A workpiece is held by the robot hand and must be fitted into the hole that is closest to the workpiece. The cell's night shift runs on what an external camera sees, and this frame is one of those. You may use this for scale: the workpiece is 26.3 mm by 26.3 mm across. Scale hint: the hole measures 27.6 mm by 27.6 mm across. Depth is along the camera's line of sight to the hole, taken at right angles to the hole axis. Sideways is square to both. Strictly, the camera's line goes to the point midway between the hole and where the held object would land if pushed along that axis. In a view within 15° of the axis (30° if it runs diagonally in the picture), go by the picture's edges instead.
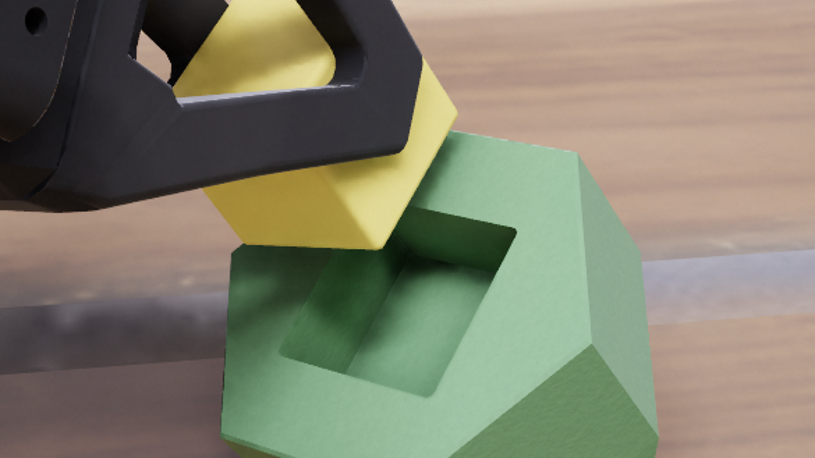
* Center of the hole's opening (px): (396, 292)
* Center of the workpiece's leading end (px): (352, 180)
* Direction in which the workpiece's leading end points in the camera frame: [0.48, 0.66, 0.58]
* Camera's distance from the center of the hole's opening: 26.6 cm
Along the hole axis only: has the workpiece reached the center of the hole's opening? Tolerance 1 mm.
No
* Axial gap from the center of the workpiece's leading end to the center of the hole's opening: 0.0057 m
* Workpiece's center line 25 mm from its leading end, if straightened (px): (269, 76)
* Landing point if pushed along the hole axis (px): (369, 202)
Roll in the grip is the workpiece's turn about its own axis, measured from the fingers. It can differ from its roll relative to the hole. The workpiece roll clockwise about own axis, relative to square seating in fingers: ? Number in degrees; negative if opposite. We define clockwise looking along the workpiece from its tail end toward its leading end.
-1.2
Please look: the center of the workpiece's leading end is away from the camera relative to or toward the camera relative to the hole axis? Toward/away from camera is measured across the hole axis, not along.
Away
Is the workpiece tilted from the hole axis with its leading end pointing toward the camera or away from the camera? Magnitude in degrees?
Toward, 9.4°
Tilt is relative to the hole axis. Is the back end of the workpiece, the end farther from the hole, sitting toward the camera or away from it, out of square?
Away from it
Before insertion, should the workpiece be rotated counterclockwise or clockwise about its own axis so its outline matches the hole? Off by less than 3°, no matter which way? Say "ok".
Clockwise
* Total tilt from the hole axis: 9.8°
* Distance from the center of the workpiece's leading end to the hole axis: 0.0179 m
